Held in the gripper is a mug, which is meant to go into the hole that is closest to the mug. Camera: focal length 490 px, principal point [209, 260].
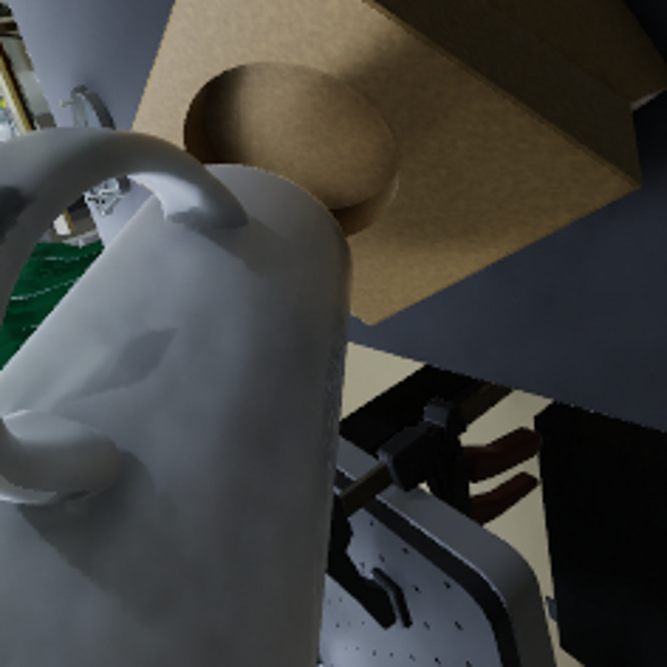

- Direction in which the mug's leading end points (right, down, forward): [0.32, -0.64, 0.70]
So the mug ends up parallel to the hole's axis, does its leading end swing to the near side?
Yes
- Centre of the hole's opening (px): [283, 165]
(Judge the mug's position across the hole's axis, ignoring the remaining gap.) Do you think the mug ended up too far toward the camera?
No
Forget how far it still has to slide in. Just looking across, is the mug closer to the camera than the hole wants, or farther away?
farther away
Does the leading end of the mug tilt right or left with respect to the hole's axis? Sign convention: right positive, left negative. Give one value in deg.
-2
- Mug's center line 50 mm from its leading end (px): [191, 376]
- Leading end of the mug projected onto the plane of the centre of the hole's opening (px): [271, 196]
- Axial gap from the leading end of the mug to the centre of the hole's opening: 29.7 mm
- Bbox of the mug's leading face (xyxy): [145, 161, 352, 328]
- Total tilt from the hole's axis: 11°
